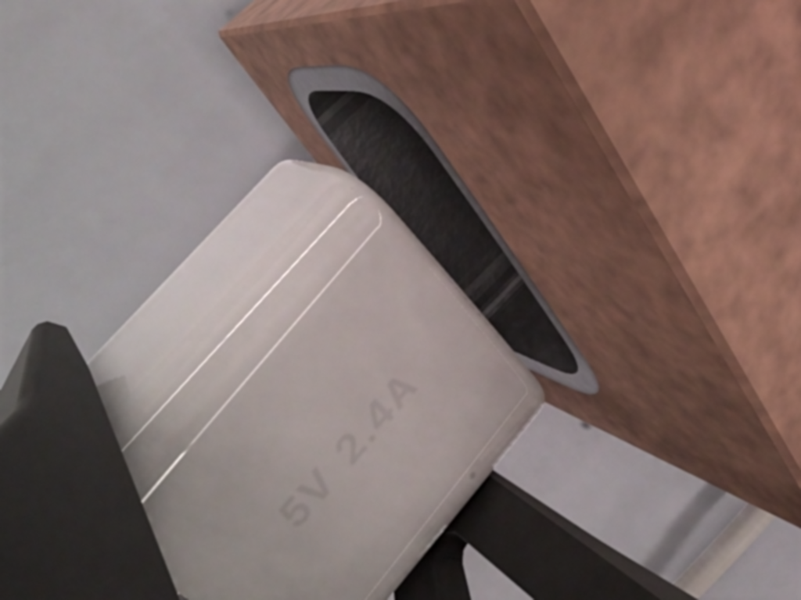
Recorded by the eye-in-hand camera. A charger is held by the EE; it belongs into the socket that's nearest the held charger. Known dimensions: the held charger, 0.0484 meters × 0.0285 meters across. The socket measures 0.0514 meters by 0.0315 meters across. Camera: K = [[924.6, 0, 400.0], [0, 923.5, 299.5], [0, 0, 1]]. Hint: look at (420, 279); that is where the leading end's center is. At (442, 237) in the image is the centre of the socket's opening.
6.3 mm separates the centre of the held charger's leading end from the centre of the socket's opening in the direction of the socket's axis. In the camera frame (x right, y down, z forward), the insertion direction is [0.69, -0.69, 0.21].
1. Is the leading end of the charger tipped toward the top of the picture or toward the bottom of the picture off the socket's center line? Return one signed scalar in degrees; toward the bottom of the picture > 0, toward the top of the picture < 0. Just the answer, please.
-4
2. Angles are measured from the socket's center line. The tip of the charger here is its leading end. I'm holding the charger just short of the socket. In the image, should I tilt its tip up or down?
Down
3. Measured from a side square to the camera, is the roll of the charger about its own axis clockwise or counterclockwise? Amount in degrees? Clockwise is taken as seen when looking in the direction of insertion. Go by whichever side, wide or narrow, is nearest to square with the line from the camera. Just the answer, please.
30° clockwise
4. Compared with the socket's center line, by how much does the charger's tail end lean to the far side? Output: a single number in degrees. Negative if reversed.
1
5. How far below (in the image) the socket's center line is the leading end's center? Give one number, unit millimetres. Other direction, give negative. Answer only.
2
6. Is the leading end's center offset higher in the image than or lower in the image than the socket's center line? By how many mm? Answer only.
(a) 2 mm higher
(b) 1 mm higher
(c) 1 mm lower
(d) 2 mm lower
d
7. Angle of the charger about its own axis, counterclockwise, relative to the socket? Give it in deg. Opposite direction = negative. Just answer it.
-1
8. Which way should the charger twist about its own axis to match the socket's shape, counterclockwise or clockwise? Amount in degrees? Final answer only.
1° counterclockwise
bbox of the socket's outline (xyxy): [311, 90, 578, 373]
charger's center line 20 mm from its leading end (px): (325, 387)
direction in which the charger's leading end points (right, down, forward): [0.65, -0.74, 0.20]
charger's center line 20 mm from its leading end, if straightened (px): (318, 381)
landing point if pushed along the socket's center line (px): (450, 249)
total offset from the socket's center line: 2 mm
